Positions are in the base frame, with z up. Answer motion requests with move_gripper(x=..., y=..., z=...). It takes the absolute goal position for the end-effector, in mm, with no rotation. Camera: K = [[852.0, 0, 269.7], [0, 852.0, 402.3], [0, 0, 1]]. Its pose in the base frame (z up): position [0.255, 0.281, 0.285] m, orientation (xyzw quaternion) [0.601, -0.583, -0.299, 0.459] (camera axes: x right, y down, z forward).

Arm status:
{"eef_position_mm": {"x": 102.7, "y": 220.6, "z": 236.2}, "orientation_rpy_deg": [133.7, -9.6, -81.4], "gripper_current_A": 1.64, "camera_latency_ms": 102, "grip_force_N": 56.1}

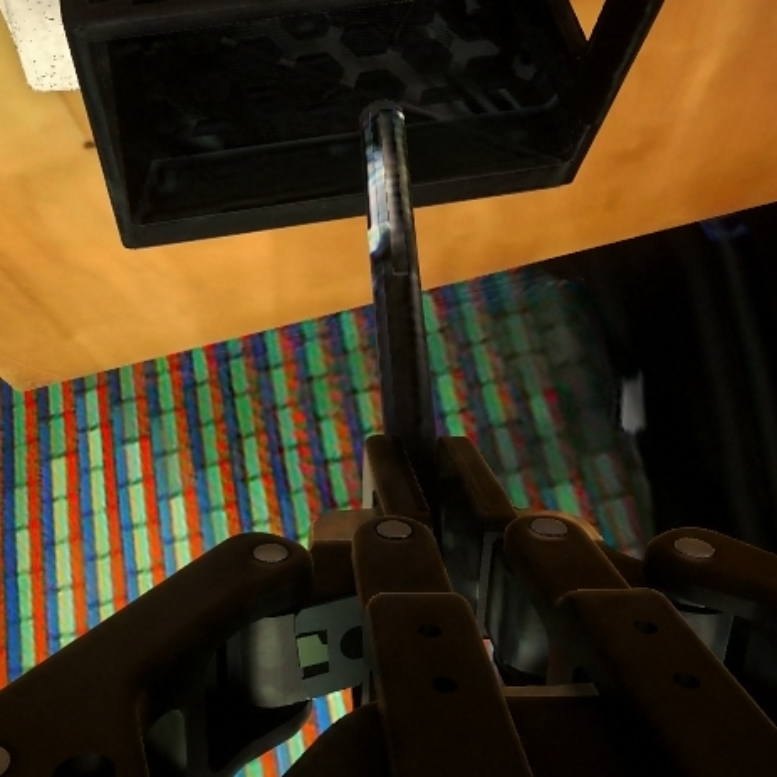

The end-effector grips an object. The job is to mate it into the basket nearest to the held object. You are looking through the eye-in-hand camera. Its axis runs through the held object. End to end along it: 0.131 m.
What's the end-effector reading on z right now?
236.2
